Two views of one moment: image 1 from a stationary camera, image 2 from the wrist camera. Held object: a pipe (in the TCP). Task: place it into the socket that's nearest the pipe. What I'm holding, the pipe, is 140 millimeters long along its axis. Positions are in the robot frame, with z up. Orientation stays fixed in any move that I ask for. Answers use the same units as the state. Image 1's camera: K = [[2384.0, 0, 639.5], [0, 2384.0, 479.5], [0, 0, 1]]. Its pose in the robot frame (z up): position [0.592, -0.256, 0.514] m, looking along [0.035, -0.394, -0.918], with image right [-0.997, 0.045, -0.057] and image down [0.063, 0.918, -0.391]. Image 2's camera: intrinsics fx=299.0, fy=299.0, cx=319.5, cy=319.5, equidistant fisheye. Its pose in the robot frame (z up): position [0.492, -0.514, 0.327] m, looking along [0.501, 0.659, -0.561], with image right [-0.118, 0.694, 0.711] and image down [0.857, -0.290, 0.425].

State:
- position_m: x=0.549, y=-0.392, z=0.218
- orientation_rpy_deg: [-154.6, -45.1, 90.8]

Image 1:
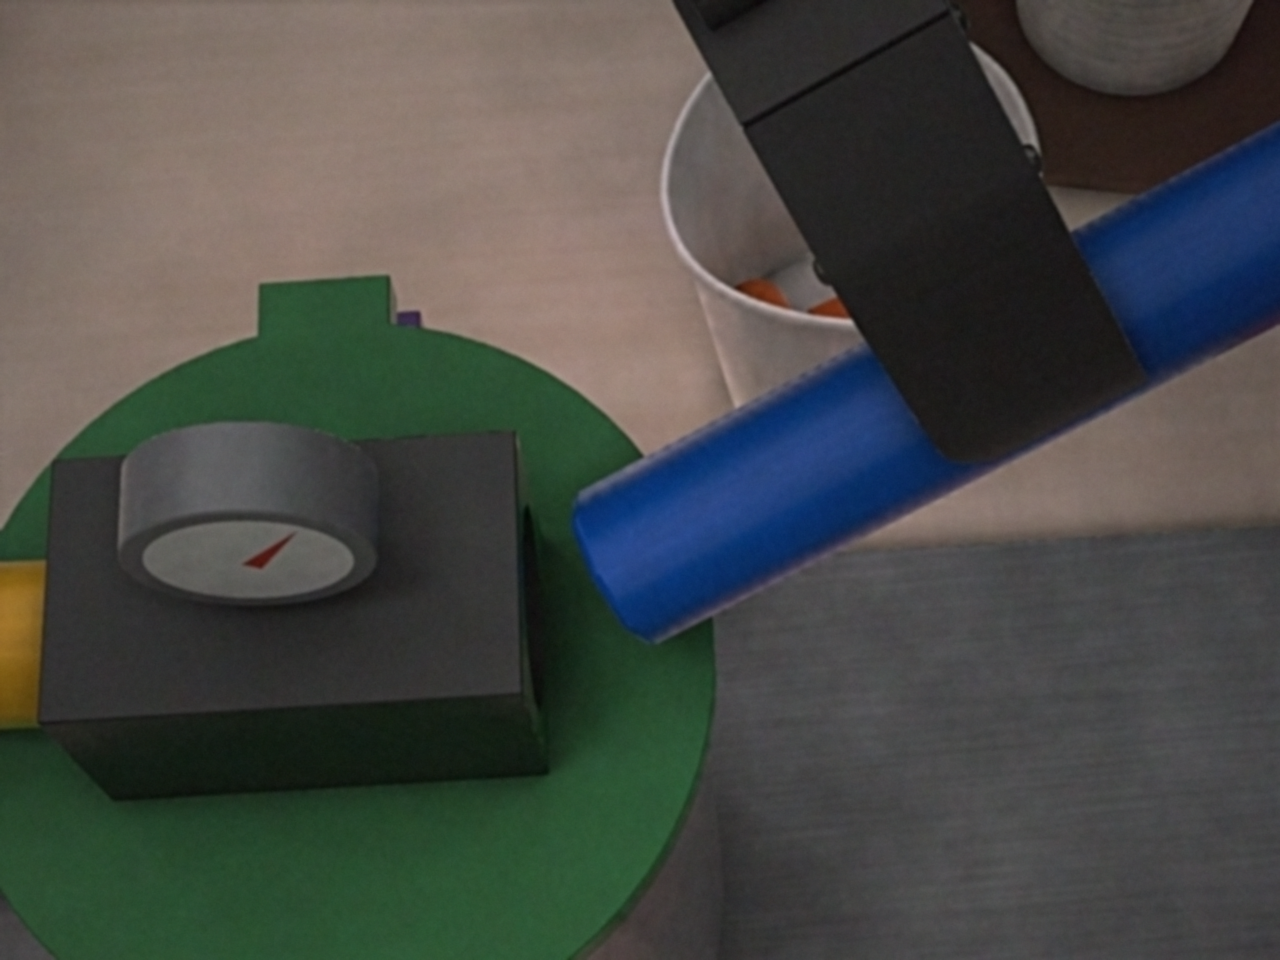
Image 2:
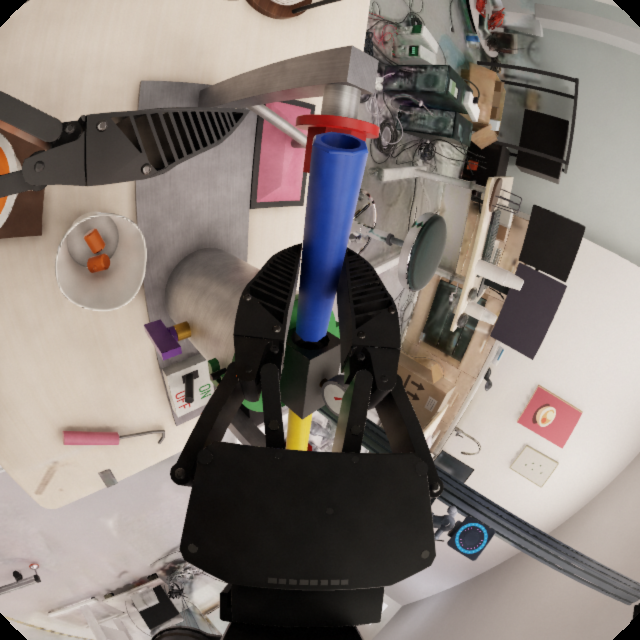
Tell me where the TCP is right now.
x=0.549, y=-0.392, z=0.218
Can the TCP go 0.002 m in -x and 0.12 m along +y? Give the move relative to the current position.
x=-0.002, y=0.120, z=0.000
